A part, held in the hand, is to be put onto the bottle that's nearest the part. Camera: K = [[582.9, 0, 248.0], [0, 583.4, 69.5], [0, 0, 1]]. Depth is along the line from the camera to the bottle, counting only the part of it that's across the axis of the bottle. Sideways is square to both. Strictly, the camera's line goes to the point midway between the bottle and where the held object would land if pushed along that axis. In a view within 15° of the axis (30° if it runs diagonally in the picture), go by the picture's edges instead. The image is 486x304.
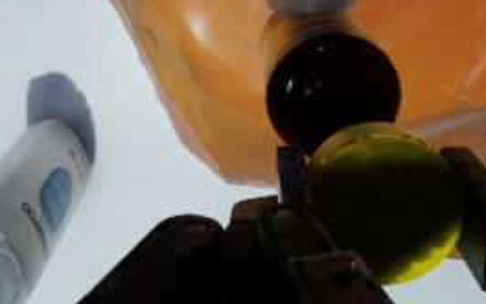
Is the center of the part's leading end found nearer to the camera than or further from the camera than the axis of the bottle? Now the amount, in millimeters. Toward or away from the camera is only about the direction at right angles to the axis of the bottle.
5 mm further
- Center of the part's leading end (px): (373, 191)
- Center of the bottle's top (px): (344, 125)
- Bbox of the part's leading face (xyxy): [300, 122, 446, 256]
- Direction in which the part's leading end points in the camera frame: [0.00, -0.24, 0.97]
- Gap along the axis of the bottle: 36 mm
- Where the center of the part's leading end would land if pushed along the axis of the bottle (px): (351, 136)
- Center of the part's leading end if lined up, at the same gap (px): (365, 177)
